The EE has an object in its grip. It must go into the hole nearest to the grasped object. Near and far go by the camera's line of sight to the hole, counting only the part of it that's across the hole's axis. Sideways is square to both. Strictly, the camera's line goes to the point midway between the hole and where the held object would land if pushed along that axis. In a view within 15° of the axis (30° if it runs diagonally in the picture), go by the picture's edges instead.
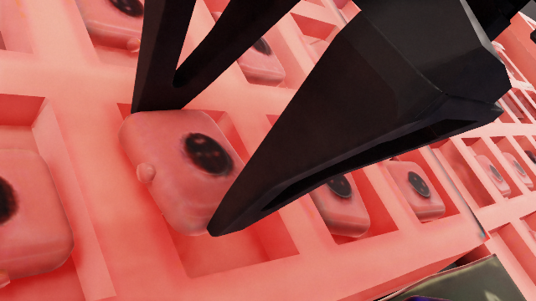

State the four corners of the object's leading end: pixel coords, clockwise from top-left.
(107, 128), (194, 121), (260, 218), (177, 244)
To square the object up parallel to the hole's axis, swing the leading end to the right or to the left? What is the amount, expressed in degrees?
4.6 degrees left
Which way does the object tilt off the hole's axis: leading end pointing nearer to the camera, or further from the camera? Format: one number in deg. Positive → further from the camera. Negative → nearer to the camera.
-1.1
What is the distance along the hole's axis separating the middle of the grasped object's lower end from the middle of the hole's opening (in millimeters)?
4
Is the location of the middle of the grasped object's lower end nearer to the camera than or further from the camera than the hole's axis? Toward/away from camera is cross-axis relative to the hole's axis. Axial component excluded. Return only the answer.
nearer
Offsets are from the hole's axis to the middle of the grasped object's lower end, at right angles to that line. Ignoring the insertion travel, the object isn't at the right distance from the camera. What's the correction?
Move it farther from the camera.
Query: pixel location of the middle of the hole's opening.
(210, 181)
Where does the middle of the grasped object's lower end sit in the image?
(187, 174)
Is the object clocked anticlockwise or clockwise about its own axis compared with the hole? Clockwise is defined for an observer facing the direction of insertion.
anticlockwise
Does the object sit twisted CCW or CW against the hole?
It sits twisted 6.7° CCW.
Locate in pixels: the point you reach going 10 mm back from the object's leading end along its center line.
(202, 153)
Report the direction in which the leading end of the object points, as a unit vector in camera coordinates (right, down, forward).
[-0.55, 0.65, 0.53]
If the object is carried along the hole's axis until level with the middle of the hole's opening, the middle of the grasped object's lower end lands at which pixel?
(180, 182)
